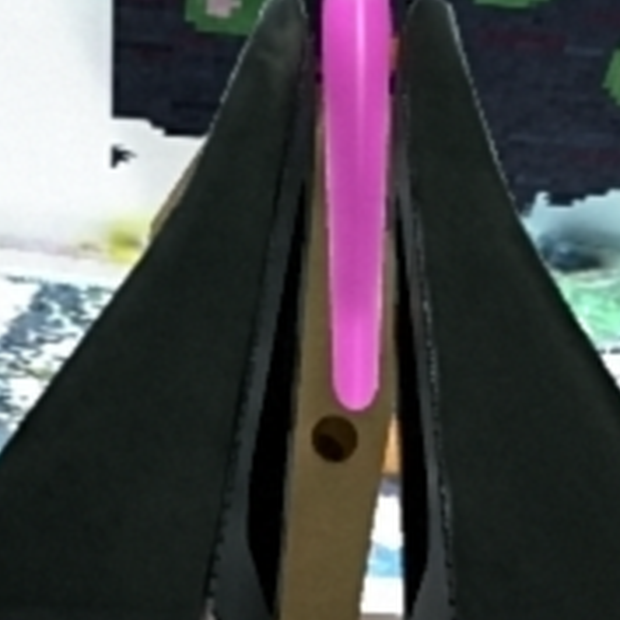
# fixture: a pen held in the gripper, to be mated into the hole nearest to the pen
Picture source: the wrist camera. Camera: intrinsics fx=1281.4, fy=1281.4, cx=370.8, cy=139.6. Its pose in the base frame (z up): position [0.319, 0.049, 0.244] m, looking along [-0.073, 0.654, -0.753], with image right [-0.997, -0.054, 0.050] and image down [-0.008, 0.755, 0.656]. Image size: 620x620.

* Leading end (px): [355, 392]
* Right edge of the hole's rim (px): [358, 439]
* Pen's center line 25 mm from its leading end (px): [355, 329]
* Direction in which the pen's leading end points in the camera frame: [-0.01, 0.55, 0.83]
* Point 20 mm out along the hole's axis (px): [353, 412]
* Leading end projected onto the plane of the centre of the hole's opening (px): [333, 425]
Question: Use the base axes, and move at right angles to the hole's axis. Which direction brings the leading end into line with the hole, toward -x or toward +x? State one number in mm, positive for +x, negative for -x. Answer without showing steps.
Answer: -0.2
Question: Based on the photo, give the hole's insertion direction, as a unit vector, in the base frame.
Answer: [0.11, 0.91, -0.40]
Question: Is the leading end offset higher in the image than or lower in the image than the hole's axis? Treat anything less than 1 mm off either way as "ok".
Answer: Higher
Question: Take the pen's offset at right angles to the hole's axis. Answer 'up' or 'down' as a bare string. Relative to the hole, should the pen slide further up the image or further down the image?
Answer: down
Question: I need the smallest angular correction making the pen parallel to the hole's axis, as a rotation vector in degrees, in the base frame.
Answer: [-8, -3, -9]
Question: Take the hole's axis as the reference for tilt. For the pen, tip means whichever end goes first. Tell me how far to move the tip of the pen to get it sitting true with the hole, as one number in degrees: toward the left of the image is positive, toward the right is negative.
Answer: 10°
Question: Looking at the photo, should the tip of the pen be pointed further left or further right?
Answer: It should be pointed further left.
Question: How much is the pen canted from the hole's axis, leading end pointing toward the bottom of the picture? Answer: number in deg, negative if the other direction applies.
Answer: 8
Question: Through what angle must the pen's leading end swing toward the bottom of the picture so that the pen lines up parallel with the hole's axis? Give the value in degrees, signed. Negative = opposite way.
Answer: -8
